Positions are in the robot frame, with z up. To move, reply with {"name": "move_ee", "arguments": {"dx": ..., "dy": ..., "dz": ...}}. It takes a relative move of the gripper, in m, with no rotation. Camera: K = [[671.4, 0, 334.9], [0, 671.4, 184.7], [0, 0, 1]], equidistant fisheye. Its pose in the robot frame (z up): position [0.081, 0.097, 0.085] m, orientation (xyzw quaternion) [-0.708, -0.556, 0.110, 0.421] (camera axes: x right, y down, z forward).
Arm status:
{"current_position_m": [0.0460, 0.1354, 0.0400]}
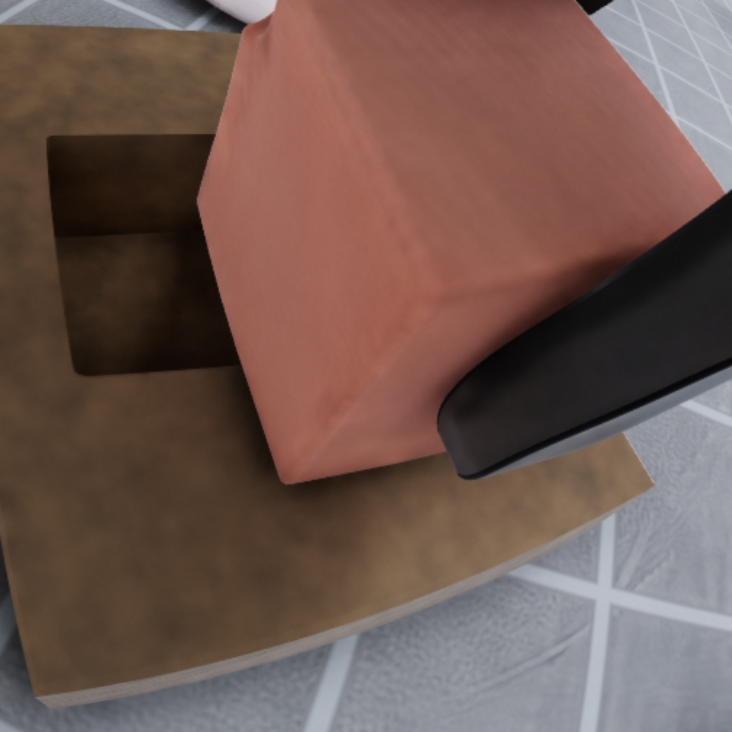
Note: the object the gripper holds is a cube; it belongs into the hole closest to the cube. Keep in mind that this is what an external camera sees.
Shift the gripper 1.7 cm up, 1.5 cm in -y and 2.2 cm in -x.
{"name": "move_ee", "arguments": {"dx": -0.0220, "dy": -0.0150, "dz": 0.0170}}
